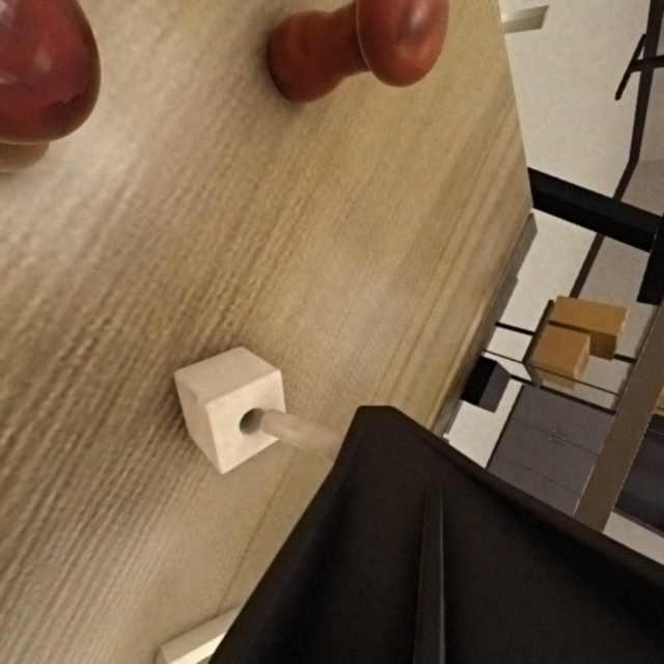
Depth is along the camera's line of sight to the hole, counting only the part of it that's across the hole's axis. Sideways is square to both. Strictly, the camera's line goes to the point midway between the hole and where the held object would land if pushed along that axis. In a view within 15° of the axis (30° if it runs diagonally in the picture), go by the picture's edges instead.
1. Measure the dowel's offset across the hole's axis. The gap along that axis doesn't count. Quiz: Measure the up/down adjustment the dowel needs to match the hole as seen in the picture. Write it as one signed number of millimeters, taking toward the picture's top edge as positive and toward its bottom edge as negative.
-4 mm
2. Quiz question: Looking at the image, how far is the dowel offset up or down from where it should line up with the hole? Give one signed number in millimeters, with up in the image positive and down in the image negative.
+4 mm
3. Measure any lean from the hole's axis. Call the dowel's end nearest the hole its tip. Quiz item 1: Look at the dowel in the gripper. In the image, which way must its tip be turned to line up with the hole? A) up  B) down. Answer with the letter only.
A
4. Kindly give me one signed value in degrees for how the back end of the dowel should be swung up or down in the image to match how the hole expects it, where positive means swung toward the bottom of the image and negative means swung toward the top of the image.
+13°
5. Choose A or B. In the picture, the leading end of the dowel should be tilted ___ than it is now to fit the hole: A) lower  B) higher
B
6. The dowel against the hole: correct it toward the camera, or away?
toward the camera
